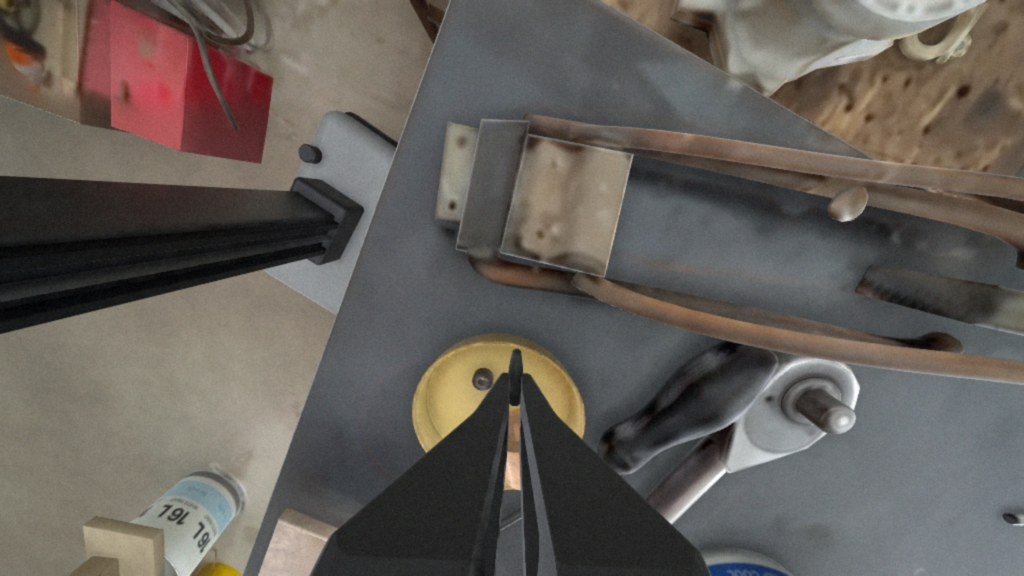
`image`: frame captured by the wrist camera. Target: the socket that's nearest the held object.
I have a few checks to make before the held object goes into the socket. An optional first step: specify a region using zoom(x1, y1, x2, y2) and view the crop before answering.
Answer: zoom(440, 330, 600, 490)
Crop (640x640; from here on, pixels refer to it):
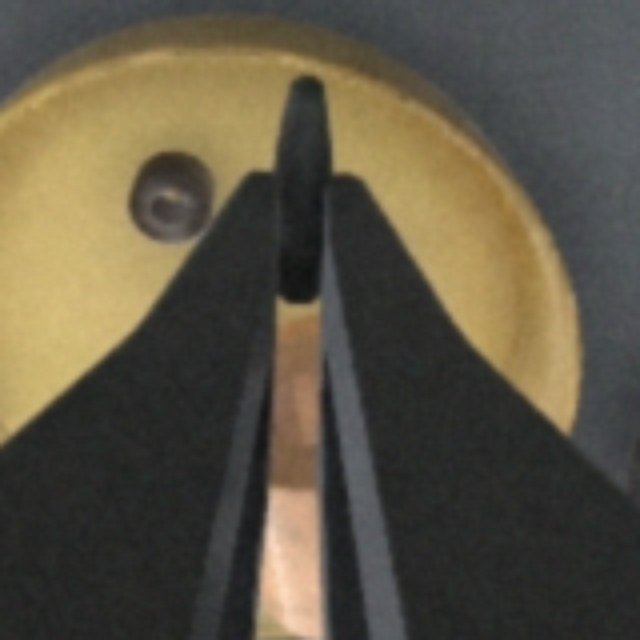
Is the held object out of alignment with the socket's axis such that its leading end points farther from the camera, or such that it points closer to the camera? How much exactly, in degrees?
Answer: 0°
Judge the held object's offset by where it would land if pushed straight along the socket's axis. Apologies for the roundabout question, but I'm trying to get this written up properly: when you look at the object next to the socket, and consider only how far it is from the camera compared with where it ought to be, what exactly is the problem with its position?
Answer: It's too close to the camera
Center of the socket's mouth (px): (307, 407)
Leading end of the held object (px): (298, 286)
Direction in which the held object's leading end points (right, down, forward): [-0.02, 0.89, 0.46]
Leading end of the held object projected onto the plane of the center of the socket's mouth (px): (323, 433)
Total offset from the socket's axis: 3.4 mm
